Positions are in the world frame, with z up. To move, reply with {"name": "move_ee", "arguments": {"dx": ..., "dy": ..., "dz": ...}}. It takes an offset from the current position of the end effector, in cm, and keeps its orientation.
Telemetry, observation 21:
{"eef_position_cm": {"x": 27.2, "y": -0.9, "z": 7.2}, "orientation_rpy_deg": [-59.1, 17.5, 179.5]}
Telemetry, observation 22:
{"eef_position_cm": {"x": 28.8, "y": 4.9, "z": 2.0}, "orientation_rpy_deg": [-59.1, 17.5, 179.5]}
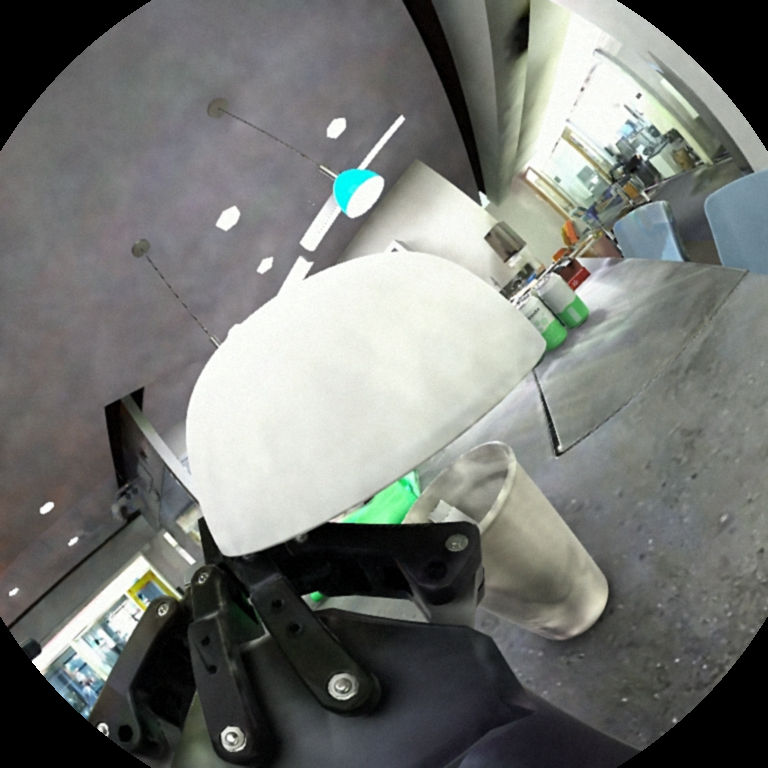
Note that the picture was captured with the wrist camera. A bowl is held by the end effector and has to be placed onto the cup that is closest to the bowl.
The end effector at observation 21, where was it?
{"x": 27.2, "y": -0.9, "z": 7.2}
